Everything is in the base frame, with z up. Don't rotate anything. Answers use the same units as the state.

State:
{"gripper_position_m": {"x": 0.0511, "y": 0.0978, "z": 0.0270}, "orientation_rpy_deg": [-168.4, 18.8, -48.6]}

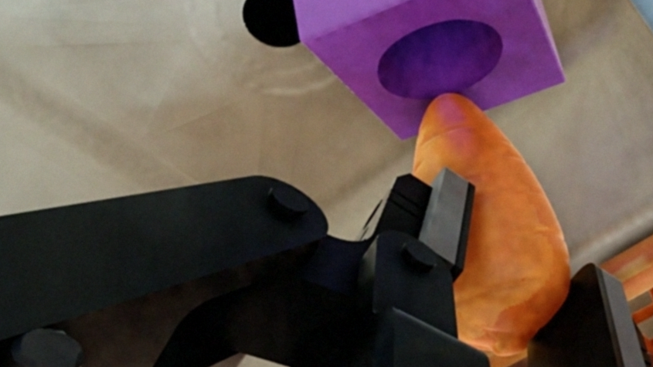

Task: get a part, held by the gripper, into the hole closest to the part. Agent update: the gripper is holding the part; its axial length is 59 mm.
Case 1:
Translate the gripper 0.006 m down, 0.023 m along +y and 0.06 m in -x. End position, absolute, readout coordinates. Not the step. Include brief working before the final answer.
Now at {"x": 0.0511, "y": 0.0978, "z": 0.0270}
Move by {"x": -0.0600, "y": 0.0230, "z": -0.0060}
x: 0.0511 - 0.0600 = -0.0089
y: 0.0978 + 0.0230 = 0.1208
z: 0.0270 - 0.0060 = 0.0210
Answer: {"x": -0.0089, "y": 0.1208, "z": 0.0210}
